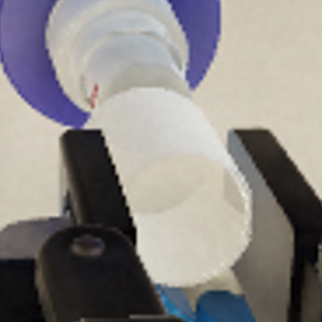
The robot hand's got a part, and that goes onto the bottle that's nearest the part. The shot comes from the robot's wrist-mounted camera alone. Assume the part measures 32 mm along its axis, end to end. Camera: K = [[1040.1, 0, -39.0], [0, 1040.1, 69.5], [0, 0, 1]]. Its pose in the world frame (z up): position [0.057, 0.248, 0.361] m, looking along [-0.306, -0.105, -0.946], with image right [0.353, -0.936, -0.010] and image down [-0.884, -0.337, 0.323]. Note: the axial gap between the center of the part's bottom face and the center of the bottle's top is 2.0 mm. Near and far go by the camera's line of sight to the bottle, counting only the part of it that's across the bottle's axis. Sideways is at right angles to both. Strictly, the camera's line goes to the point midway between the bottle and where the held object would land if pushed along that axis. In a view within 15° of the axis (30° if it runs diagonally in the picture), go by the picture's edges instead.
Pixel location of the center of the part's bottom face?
(145, 154)

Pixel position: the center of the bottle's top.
(146, 110)

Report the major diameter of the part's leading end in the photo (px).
139 px

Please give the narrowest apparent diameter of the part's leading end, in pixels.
130 px

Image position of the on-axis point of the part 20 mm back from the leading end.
(167, 193)

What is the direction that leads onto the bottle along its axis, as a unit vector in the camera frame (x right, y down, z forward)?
[0.01, -0.32, 0.95]

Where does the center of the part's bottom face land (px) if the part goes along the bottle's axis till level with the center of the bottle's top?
(144, 149)

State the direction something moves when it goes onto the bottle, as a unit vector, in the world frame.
[0.00, 0.00, -1.00]

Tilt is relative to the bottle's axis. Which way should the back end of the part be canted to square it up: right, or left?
It should be canted left.

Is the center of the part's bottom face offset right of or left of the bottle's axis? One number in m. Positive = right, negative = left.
-0.003

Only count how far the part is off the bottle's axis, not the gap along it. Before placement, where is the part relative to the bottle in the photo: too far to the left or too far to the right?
It's too far to the left.

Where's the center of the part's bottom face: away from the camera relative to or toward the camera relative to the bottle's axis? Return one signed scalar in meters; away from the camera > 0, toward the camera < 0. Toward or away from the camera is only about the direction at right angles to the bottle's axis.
0.007

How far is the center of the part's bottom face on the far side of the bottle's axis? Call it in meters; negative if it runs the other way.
0.007

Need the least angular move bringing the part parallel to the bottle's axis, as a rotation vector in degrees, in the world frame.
[1, -5, 0]

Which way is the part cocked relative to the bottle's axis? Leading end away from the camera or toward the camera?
away

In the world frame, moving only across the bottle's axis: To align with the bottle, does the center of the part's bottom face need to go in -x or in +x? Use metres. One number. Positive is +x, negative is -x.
0.007

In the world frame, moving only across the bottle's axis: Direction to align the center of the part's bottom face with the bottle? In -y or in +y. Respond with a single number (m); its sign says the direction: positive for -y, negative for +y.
-0.003
